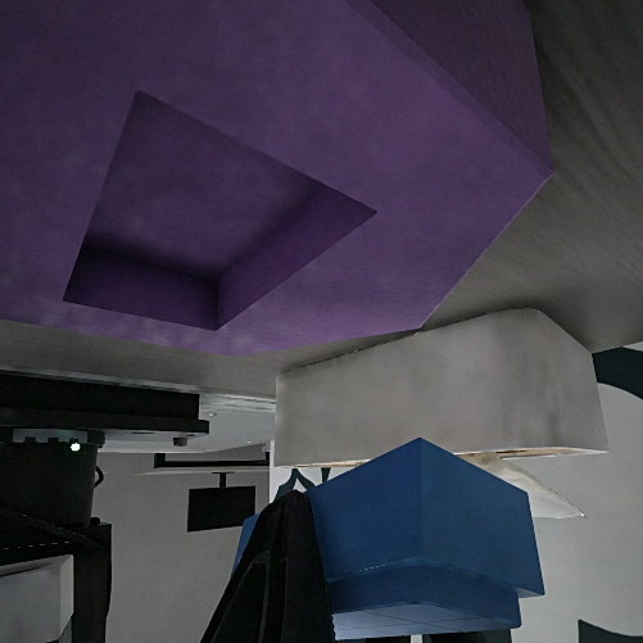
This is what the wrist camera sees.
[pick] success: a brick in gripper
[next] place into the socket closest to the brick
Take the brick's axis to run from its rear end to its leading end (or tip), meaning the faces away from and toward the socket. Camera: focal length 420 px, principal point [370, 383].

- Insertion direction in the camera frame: [-0.04, -0.98, 0.22]
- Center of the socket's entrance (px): [193, 263]
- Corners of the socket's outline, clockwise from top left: [136, 88], [378, 211], [215, 331], [61, 301]

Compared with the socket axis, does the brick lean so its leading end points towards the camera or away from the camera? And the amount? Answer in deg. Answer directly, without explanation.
22.9 degrees away

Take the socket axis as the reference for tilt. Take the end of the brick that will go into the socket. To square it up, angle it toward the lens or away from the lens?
Toward the lens
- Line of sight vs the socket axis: 62.8 degrees

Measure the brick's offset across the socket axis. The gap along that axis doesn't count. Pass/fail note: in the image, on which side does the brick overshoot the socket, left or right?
Right

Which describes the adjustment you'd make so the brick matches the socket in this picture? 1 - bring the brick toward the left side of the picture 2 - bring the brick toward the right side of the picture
1

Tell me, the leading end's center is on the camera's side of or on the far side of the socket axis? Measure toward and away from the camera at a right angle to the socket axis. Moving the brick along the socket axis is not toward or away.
Far side

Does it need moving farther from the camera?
No.

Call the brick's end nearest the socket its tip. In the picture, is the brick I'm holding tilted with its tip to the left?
No

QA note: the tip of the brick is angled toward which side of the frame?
Right
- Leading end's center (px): [368, 507]
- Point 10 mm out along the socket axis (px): [191, 314]
